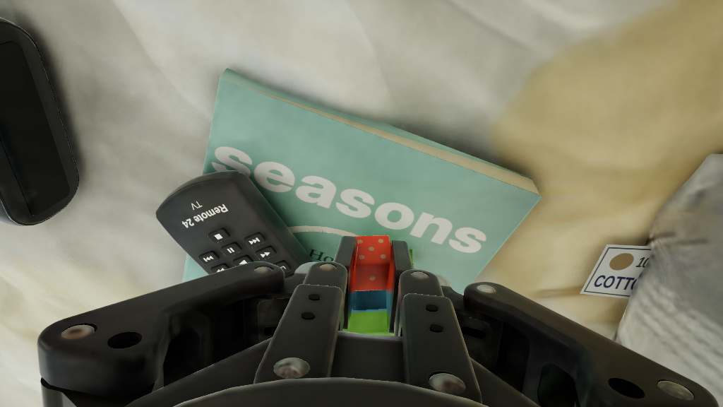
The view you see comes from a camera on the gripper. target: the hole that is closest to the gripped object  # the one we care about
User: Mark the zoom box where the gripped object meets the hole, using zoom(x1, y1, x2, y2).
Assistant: zoom(310, 240, 450, 380)
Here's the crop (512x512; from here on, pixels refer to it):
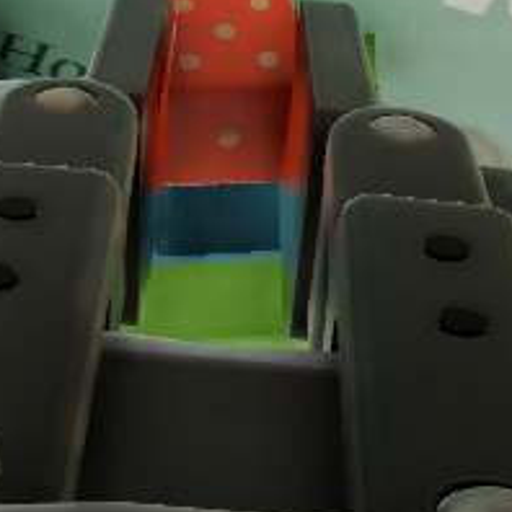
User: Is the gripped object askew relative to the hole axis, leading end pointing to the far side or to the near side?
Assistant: Near side
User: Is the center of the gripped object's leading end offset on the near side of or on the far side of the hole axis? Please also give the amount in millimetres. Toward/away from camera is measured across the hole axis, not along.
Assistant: 3.4 mm to the near side
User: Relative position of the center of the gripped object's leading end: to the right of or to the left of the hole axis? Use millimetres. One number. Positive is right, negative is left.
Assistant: 1.0
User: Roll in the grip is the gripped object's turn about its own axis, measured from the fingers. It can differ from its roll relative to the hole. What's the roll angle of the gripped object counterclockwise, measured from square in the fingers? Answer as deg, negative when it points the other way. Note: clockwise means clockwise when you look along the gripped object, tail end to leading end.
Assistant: 9
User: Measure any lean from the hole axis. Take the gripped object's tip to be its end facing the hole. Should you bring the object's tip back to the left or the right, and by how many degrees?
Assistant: The right, 16°
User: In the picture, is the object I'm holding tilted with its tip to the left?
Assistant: Yes
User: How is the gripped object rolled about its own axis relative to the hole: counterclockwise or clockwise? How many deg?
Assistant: 7° counterclockwise
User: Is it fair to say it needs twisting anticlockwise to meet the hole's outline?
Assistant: No
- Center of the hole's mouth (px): (227, 183)
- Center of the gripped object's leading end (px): (217, 131)
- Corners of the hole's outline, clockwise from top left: (156, 122), (298, 112), (302, 249), (152, 258)
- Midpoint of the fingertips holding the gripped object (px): (230, 80)
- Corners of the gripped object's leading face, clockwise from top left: (142, 81), (278, 76), (297, 185), (151, 191)
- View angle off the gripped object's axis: 41°
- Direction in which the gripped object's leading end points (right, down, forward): [-0.04, 0.77, 0.63]
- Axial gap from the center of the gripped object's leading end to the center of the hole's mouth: 19.6 mm
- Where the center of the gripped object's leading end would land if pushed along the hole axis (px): (243, 204)
